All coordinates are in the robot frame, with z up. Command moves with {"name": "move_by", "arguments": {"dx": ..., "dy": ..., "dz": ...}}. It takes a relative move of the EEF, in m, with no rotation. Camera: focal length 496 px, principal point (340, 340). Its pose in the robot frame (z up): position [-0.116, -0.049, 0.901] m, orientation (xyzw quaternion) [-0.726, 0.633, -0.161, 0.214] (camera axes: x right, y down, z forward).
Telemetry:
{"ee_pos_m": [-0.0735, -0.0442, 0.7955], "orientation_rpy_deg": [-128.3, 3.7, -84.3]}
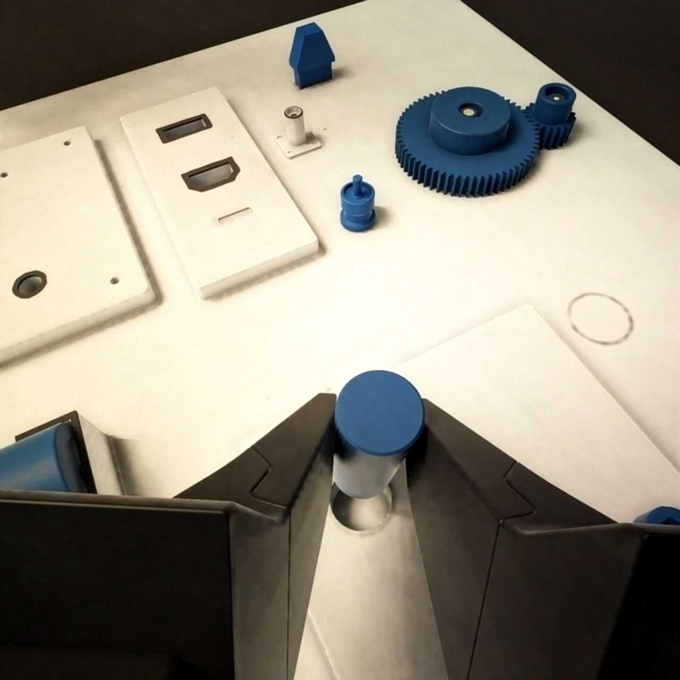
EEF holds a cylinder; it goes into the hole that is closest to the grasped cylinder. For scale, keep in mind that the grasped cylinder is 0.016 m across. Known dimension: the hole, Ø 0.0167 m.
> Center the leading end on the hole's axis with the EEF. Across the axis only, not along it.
{"name": "move_by", "arguments": {"dx": -0.0061, "dy": -0.0005, "dz": 0.0000}}

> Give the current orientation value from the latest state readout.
[-128.3, 3.7, -84.3]

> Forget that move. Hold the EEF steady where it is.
{"name": "move_by", "arguments": {"dx": 0.0000, "dy": 0.0000, "dz": 0.0000}}
